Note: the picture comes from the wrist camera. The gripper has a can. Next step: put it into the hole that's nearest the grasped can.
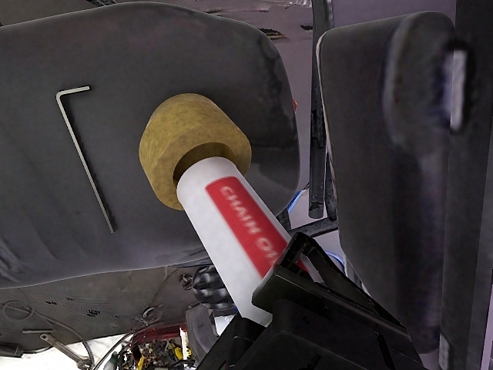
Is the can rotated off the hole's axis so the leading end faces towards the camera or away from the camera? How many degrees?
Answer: towards, 1°
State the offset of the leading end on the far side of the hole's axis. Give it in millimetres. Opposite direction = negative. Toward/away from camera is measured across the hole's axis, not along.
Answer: 9.1
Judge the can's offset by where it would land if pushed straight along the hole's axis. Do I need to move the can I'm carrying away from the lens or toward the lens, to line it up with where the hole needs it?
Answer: I need to move it toward the lens.
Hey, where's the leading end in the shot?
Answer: (207, 183)
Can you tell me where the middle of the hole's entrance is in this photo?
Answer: (205, 171)
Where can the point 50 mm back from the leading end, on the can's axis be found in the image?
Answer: (237, 228)
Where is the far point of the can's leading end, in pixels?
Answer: (219, 200)
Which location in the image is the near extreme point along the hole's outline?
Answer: (191, 149)
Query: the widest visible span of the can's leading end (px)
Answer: 66 px
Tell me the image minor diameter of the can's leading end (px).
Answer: 44 px
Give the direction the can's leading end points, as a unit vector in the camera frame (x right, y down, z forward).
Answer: [-0.49, -0.62, 0.61]
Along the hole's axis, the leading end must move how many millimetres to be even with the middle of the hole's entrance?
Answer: 3.5 mm
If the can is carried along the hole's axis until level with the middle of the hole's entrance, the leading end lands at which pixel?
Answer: (206, 180)
